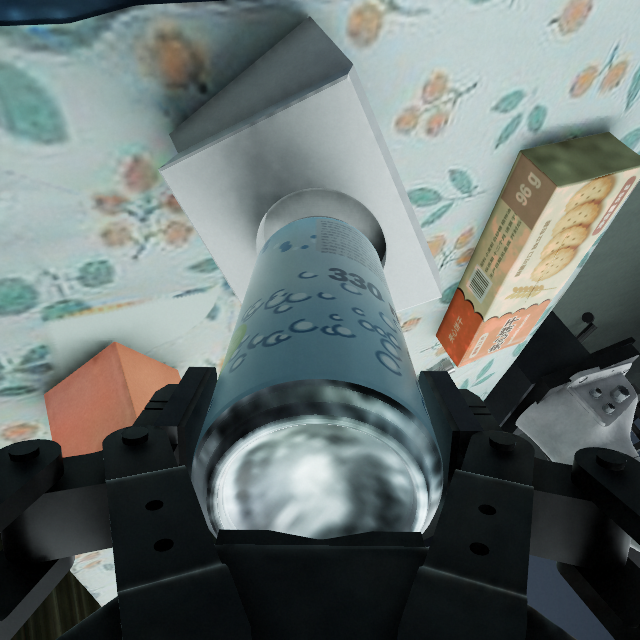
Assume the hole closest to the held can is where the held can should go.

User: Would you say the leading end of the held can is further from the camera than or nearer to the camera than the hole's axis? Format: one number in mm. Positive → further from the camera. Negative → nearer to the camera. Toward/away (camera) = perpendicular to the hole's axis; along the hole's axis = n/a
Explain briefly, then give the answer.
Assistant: Leading end at (318, 271), hole at (320, 251)
Gap along the axis ≈ 13.1 mm
Pushed straight in, it lands at (321, 258)
Its miss has a component of 6.2 px further from the camera
Scale that way ≈ 1.92 px/mm
Offset = 6.2 / 1.92 = 3.2 mm
Answer: 3.2
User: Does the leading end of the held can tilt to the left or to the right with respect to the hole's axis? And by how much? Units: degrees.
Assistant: Left, 5°
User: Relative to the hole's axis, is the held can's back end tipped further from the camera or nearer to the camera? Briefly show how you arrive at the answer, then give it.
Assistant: Leading end at (318, 271)
50 mm back along its center line: (318, 317)
If it were straight, that would be at (300, 332)
The difference has a component of 18.2 px nearer to the camera
At about 2.24 px/mm, that's 18.2 / 2.24 = 8.1 mm
Its back end leans asin(8.1 / 50) = 9° that way, so its leading end points further from the camera
Answer: Nearer
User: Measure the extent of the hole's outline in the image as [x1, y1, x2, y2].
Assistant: [256, 188, 386, 307]
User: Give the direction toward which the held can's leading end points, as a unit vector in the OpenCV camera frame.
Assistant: [0.00, -0.42, 0.91]
